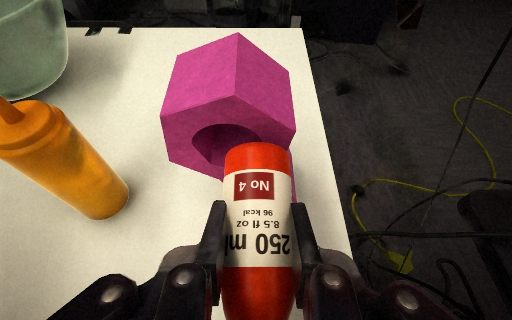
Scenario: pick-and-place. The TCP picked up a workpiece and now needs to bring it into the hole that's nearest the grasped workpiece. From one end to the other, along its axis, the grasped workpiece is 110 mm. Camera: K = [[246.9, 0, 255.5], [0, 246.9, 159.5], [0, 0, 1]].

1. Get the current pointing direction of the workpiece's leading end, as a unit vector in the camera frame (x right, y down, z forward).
[-0.01, -0.92, 0.40]
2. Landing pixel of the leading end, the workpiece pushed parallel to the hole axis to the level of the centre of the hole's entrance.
[257, 147]
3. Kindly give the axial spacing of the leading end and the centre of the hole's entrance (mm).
4
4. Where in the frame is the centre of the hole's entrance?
[227, 147]
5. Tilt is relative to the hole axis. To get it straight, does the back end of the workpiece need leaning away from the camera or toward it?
Toward the camera
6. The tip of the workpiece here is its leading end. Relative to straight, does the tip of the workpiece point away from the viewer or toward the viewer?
toward
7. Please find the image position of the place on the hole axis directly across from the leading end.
[227, 154]
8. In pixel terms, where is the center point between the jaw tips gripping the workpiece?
[258, 217]
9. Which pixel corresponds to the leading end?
[257, 153]
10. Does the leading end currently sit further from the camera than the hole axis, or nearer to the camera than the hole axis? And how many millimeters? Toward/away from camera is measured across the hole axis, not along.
1 mm nearer
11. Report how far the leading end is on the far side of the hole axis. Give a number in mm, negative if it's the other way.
-1
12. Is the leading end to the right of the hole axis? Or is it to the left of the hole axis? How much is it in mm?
15 mm right
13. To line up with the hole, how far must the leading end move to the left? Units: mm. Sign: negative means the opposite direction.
15
